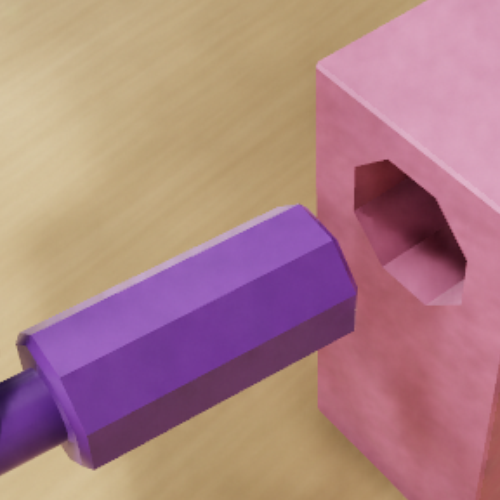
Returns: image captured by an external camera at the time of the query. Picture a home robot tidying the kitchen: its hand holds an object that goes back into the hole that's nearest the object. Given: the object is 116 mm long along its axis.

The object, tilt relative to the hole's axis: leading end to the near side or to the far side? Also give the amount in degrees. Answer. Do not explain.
Near side, 2°
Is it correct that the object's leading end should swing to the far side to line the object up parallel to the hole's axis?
Yes
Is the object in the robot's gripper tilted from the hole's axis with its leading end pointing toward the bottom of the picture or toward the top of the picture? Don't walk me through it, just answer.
Down
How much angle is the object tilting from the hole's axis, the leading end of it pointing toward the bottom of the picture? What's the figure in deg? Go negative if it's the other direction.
5
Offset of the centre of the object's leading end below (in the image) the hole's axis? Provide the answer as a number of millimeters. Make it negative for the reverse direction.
-2.8
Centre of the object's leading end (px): (321, 265)
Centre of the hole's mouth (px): (407, 234)
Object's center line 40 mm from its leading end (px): (48, 404)
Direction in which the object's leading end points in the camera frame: [0.84, -0.42, 0.33]
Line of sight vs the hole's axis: 62°
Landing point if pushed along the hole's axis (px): (391, 220)
